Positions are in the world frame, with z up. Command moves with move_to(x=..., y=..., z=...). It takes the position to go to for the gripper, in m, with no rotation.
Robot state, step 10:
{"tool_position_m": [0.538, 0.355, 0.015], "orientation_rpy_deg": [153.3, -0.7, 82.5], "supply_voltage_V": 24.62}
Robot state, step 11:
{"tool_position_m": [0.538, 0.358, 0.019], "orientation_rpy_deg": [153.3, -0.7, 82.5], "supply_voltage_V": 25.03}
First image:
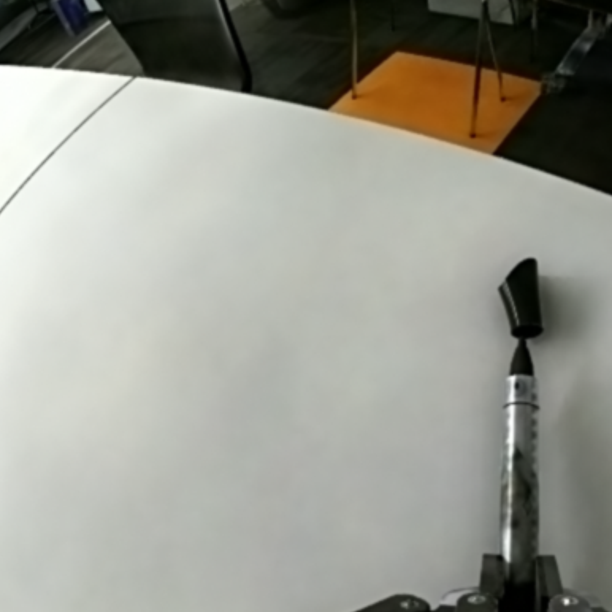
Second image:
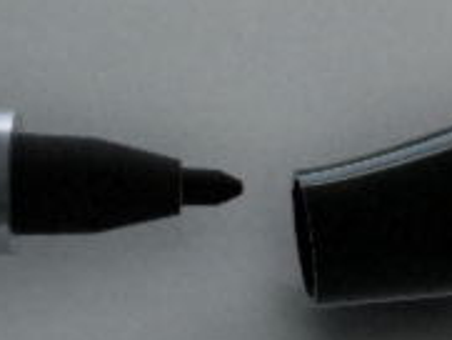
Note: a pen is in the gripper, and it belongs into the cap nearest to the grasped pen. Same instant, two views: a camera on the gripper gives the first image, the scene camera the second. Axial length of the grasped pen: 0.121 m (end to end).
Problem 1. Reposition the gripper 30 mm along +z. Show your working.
Now at [0.538, 0.358, 0.019]
Move by [0.000, 0.000, 0.030]
x: 0.538 + 0.000 = 0.538
y: 0.358 + 0.000 = 0.358
z: 0.019 + 0.030 = 0.049
Answer: move_to(x=0.538, y=0.358, z=0.049)
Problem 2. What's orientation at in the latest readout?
[153.3, -0.7, 82.5]
